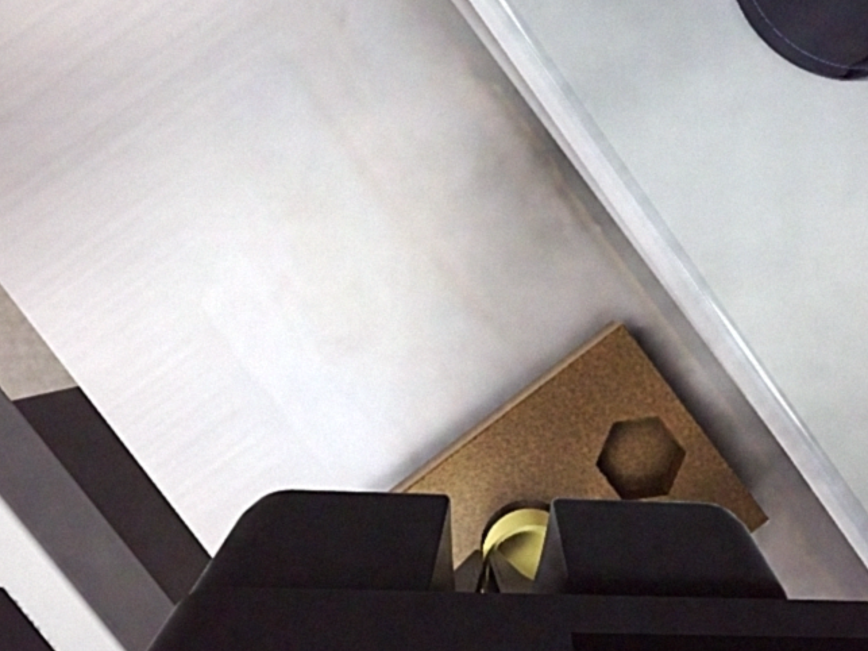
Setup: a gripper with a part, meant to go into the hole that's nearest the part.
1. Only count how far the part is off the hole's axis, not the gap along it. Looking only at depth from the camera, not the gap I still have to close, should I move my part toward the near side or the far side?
Toward the far side.
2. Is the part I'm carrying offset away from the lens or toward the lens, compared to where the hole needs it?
It's offset toward the lens.
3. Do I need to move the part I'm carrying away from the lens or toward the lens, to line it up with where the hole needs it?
I need to move it away from the lens.
